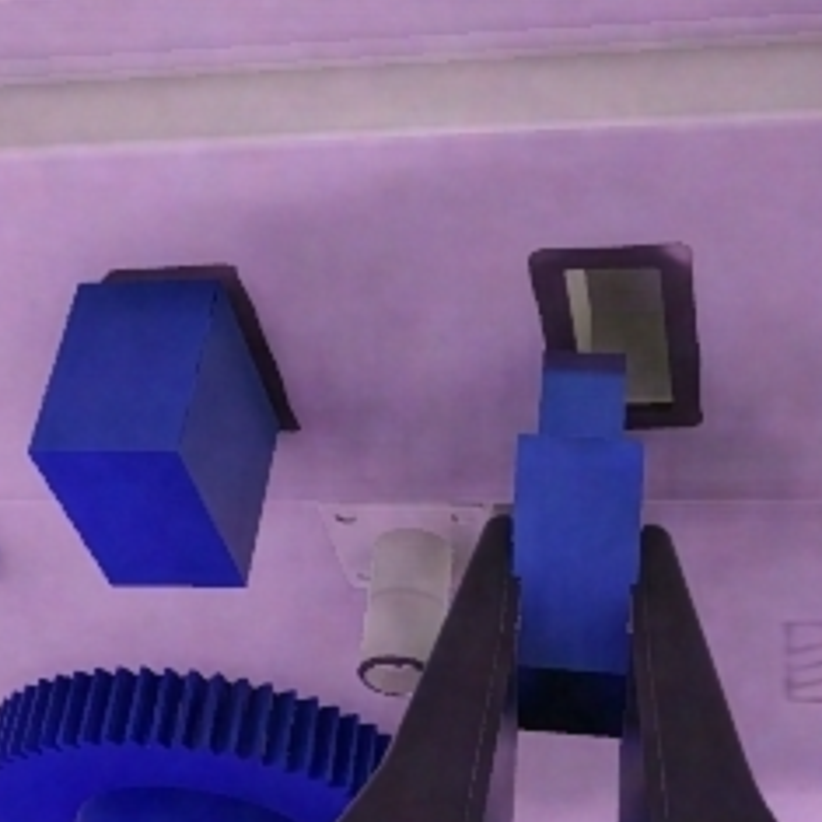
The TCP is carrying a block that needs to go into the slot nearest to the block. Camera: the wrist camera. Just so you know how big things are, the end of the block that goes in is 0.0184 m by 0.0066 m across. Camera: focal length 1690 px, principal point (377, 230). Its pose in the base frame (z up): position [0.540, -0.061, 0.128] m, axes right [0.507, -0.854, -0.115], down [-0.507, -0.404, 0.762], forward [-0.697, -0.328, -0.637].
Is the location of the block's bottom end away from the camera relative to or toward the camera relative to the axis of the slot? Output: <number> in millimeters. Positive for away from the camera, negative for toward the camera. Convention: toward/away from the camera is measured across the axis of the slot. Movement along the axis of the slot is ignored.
9.1

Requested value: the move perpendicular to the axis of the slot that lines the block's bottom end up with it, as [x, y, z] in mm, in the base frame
[9.1, 2.8, 0.0]
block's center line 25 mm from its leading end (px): (568, 690)
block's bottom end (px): (581, 422)

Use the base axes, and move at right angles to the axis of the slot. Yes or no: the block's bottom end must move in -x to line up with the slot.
no

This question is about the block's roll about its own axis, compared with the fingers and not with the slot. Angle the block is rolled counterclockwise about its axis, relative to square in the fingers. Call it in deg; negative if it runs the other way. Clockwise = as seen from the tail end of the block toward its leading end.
0.2
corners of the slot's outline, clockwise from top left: (562, 269), (660, 266), (674, 412), (585, 413)
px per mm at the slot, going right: 12.5

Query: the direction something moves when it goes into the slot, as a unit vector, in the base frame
[0.00, 0.00, -1.00]
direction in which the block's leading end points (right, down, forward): [0.12, -0.72, 0.68]

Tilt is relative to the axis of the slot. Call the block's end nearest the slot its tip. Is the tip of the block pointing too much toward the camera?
No

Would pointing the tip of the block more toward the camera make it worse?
No

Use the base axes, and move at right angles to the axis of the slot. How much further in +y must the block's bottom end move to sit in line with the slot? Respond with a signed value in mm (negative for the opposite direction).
2.8
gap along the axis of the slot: 1.6 mm

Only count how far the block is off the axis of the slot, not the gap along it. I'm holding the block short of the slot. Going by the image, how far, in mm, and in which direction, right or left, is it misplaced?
2.9 mm, left

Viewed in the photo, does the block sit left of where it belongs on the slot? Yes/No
Yes
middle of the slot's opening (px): (620, 344)

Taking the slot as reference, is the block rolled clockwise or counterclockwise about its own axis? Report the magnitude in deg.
clockwise, 6.7°

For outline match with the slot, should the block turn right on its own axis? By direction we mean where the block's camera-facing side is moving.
no
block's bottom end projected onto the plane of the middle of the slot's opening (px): (582, 406)
